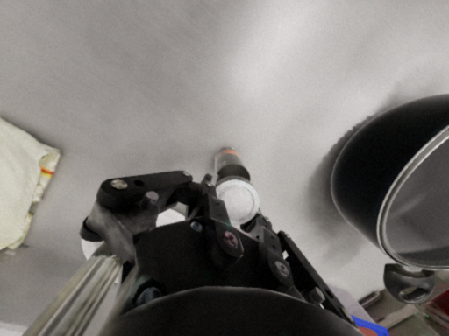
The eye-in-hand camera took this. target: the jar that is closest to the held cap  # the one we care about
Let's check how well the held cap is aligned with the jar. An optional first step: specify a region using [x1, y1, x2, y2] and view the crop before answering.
[190, 130, 290, 230]
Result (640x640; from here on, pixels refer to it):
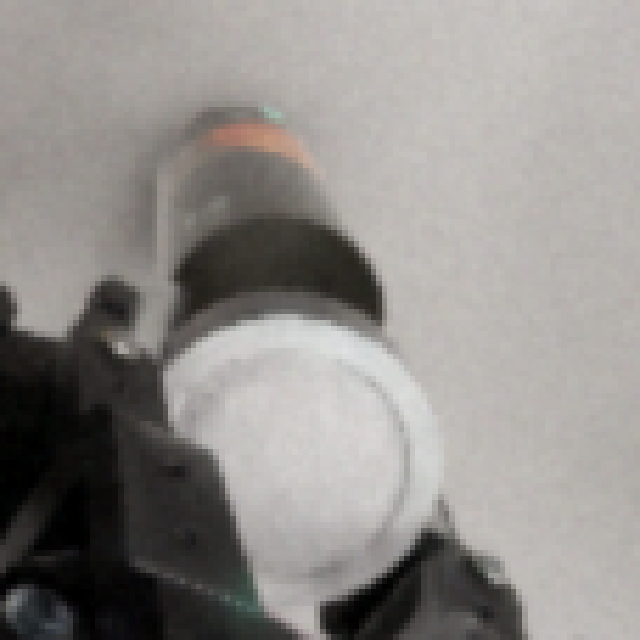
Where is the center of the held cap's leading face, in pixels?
(278, 427)
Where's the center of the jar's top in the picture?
(272, 323)
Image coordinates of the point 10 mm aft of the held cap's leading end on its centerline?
(283, 459)
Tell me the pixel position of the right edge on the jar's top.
(384, 296)
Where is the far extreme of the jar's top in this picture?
(295, 419)
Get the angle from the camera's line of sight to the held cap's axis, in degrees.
24°
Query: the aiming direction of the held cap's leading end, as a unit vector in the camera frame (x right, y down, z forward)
[0.01, -0.22, 0.97]
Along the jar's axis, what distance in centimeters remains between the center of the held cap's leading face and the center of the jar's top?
3.68 cm
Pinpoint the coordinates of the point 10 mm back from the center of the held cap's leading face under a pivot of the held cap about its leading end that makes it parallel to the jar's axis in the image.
(287, 468)
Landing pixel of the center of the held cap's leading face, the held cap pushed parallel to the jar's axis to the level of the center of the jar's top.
(254, 317)
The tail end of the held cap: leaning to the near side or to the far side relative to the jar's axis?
Near side
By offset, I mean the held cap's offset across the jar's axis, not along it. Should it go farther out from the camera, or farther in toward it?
Farther out from the camera, 1.9 mm.
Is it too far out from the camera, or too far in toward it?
Too far in toward the camera, 1.9 mm.
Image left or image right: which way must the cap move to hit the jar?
Image right
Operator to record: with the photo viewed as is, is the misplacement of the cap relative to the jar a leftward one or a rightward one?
Leftward
